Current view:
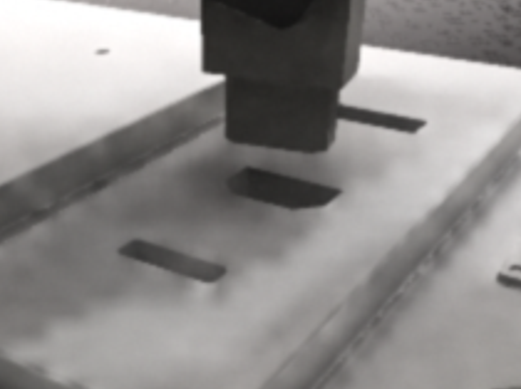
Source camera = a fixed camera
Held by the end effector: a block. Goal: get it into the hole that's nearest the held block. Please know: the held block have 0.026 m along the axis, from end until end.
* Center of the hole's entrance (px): (278, 188)
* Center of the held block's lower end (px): (278, 140)
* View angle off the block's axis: 73°
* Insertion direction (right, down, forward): [0.01, 0.80, 0.60]
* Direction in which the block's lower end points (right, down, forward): [-0.04, 0.84, 0.55]
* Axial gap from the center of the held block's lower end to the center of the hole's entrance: 7.9 mm
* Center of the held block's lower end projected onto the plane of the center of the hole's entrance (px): (278, 187)
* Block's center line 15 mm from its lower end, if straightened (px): (278, 39)
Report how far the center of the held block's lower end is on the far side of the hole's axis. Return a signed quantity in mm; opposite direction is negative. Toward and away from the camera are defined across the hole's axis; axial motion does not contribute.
0.4
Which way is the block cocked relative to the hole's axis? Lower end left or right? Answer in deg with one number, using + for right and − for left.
-3
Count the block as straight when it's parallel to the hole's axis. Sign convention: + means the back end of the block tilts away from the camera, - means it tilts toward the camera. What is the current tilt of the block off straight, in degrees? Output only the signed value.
+4
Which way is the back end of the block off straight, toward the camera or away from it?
Away from the camera, by 4°.
